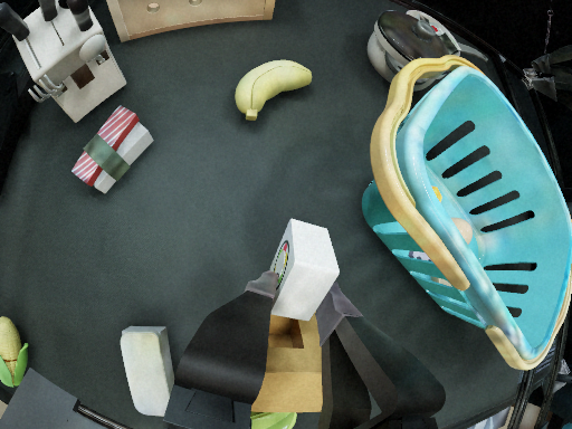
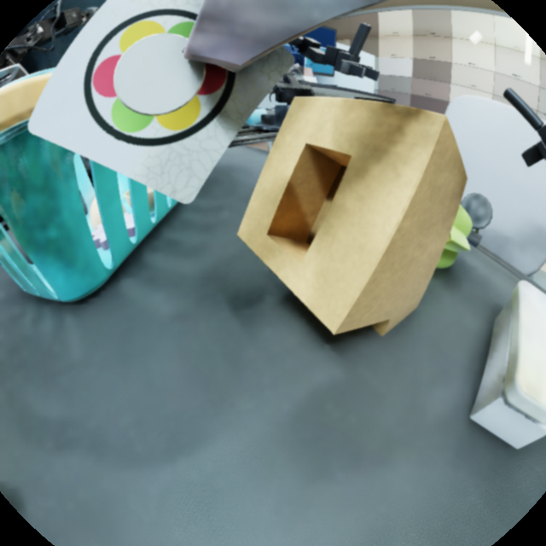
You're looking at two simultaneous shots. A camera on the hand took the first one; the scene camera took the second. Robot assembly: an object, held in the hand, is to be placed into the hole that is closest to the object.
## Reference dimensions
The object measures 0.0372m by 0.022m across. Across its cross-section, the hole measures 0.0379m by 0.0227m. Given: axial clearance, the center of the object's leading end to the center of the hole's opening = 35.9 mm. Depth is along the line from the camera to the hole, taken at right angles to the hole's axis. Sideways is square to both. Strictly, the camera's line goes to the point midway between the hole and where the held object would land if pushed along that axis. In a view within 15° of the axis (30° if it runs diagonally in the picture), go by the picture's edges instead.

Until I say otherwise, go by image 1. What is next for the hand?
Swing the object's tail end 10.6 deg left and 11.7 deg away from the camera, pivoting on its leading end. Shift the object 2.6 mm right and 12.2 mm away from the camera. Then guide it straight in.
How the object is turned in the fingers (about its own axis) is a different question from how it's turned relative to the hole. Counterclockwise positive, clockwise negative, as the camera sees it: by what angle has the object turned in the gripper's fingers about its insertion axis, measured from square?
5.0°
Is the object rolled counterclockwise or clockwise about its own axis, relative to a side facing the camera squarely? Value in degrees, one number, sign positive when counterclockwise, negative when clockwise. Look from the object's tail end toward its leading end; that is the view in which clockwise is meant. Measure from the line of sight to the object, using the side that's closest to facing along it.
+21.2
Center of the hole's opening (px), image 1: (283, 328)
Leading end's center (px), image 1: (287, 293)
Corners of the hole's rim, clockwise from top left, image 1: (265, 310), (296, 312), (304, 348), (268, 346)
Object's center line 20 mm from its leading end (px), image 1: (300, 268)
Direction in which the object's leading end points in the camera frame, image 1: [-0.33, 0.83, 0.46]
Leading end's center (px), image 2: (228, 126)
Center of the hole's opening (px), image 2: (304, 199)
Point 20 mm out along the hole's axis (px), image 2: (255, 182)
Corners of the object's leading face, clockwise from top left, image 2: (258, 76), (298, 59), (190, 207), (181, 184)
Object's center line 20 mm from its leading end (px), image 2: (154, 81)
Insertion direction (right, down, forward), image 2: [0.76, 0.05, 0.64]
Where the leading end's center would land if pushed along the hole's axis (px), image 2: (329, 173)
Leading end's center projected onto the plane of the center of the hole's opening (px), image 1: (277, 339)
